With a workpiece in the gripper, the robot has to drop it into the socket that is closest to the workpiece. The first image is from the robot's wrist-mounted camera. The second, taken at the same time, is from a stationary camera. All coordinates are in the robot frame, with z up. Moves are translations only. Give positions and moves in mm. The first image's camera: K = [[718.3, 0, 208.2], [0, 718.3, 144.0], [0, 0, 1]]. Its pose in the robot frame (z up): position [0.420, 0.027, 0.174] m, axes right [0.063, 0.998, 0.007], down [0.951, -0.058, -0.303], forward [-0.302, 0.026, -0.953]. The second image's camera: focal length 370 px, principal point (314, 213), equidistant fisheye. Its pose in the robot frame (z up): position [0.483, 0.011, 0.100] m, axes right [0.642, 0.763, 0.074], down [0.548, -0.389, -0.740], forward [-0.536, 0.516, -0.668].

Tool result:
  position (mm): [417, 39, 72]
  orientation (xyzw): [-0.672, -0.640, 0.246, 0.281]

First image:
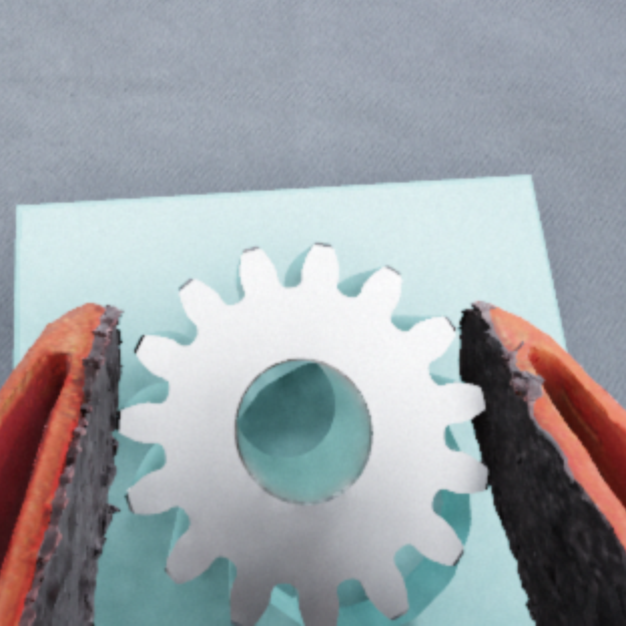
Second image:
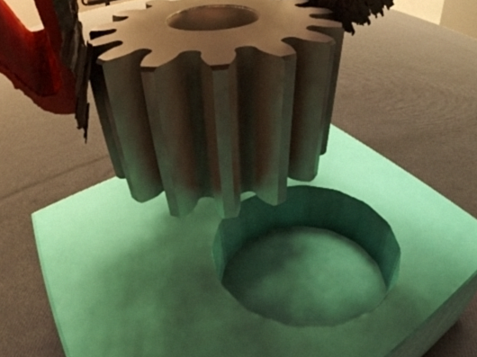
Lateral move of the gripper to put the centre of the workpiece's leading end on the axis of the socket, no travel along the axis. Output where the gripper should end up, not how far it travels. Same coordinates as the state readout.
[433, 51, 72]

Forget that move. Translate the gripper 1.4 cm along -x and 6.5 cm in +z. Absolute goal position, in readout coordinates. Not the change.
[403, 39, 137]
